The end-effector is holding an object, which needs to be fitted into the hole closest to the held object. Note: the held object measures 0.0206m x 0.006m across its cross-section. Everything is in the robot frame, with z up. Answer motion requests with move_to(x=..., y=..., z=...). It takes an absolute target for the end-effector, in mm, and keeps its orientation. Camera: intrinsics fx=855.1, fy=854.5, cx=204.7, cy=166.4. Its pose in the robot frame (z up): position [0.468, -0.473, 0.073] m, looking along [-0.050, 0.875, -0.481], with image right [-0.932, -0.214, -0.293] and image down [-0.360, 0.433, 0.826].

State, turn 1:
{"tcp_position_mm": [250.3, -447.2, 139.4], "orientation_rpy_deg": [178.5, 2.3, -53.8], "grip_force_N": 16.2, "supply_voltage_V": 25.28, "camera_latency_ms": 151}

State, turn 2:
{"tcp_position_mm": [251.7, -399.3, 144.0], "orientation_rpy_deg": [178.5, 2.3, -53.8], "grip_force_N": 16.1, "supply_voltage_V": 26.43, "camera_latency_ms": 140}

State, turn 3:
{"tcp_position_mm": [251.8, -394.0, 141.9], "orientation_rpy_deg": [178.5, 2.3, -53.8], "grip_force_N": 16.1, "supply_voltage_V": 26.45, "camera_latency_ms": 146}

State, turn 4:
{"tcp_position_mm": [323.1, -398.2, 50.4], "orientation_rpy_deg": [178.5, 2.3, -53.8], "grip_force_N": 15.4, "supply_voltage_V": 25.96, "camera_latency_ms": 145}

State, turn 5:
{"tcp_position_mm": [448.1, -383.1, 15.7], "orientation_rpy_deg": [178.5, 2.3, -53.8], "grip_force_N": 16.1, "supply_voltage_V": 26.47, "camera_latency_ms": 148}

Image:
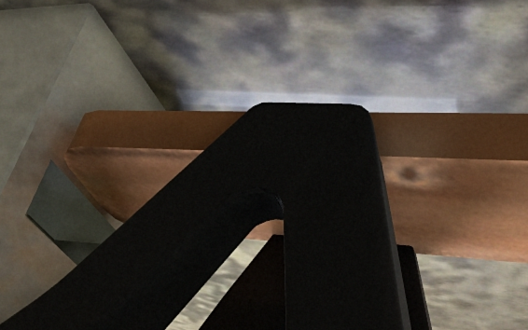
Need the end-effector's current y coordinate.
-383.1 mm
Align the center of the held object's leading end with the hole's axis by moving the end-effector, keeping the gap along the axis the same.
move_to(x=446.3, y=-380.8, z=24.0)
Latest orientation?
[178.5, 2.3, -53.8]
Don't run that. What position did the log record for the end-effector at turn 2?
[251.7, -399.3, 144.0]
